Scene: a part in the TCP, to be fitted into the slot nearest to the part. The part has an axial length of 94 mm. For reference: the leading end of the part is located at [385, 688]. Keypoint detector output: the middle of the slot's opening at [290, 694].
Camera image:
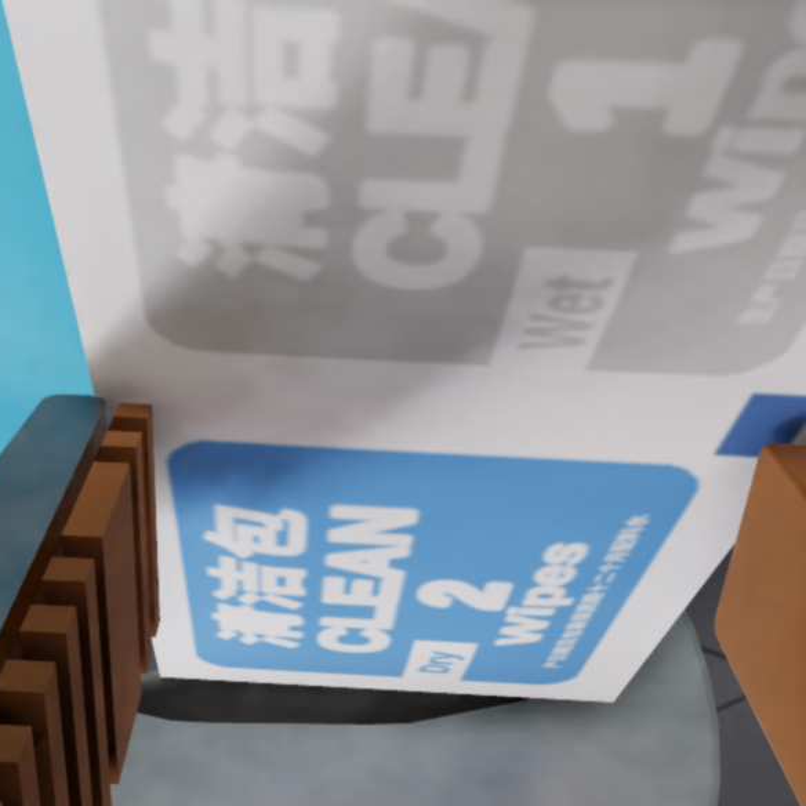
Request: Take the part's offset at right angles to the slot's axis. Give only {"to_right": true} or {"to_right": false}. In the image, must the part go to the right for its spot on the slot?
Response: {"to_right": false}
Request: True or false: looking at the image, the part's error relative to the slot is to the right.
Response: True
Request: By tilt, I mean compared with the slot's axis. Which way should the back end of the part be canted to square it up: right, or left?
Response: It should be canted left.
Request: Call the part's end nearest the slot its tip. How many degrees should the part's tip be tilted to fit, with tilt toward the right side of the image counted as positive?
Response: 5.8°
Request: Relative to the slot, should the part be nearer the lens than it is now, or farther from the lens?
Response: Farther
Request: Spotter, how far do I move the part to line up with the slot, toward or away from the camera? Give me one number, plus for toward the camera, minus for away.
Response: -4 mm
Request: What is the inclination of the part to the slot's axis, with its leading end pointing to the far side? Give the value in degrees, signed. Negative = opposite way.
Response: 6.3
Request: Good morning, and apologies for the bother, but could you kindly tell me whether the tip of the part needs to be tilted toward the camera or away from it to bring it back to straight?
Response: Toward
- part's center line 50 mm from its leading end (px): [461, 382]
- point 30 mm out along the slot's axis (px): [255, 533]
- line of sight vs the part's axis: 21.9 degrees
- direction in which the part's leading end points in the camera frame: [0.00, 0.49, 0.87]
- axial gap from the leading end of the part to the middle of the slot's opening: 0.006 m
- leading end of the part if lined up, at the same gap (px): [284, 667]
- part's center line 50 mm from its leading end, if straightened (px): [363, 324]
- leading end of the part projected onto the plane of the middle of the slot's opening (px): [387, 714]
